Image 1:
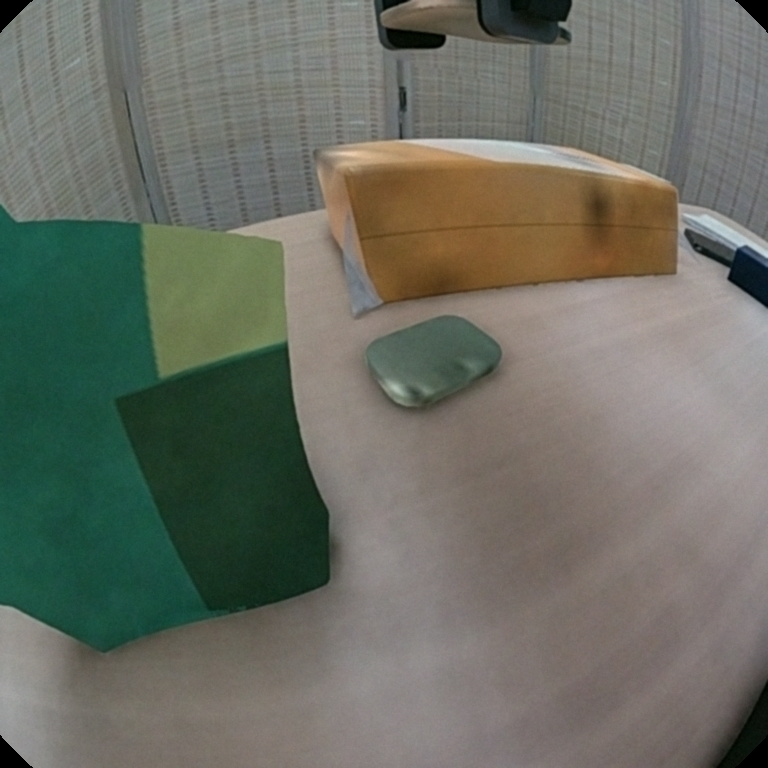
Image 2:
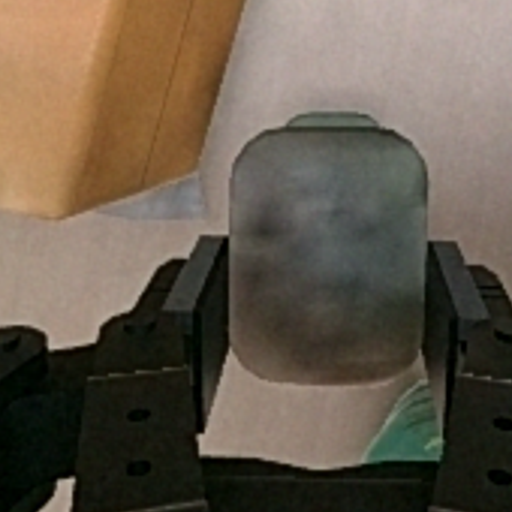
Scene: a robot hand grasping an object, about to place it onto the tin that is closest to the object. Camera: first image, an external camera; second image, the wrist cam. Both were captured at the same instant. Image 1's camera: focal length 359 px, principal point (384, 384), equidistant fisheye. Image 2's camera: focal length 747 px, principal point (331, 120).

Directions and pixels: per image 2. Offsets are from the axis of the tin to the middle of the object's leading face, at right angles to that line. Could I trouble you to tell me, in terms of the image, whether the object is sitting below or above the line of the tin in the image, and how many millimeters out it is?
Above, 13 mm
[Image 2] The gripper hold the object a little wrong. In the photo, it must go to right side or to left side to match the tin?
Left side
